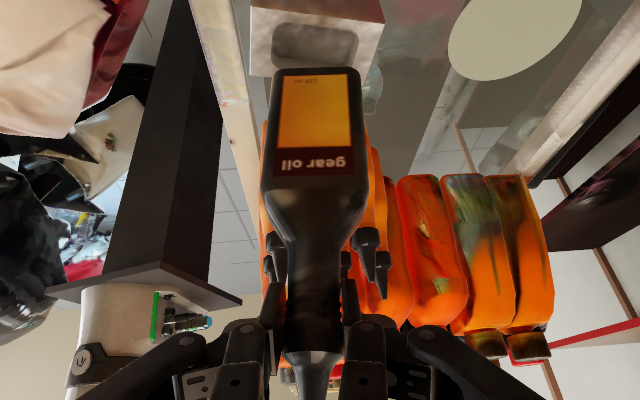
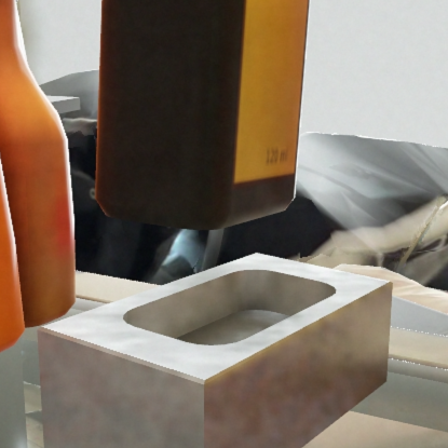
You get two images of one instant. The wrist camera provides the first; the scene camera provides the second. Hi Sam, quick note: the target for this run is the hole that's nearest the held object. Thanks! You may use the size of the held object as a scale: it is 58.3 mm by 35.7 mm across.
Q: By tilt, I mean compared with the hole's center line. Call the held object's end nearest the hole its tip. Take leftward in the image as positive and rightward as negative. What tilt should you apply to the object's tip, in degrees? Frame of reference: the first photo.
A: 5°
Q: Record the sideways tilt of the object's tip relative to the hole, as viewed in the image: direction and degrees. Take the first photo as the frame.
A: Right, 5°
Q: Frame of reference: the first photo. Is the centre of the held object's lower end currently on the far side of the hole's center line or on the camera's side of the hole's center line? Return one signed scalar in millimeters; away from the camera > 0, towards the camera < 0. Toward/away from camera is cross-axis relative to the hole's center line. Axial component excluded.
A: 10.5
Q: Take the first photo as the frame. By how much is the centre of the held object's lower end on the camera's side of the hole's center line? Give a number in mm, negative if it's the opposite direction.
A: -10.5
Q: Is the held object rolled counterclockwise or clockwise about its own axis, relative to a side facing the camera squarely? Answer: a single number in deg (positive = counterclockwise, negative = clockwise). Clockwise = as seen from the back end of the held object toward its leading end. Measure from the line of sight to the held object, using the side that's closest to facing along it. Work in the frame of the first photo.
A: 4
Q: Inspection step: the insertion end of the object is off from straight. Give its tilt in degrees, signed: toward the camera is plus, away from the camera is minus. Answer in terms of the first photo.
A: -2°
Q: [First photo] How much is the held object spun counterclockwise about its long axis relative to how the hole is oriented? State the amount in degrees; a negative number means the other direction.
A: 13
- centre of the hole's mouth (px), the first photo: (314, 50)
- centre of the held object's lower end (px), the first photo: (316, 86)
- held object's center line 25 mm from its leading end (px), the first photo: (316, 112)
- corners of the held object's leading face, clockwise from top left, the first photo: (272, 67), (358, 64), (356, 103), (279, 106)
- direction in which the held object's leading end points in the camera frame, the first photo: [0.01, -0.84, 0.54]
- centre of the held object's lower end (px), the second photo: (203, 211)
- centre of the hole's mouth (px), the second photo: (237, 301)
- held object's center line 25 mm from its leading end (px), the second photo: (208, 118)
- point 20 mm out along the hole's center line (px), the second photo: (237, 230)
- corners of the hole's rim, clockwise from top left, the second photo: (105, 318), (250, 265), (348, 287), (219, 352)
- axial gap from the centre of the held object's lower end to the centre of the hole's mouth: 24.1 mm
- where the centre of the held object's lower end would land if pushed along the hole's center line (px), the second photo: (203, 295)
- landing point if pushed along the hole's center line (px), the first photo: (314, 63)
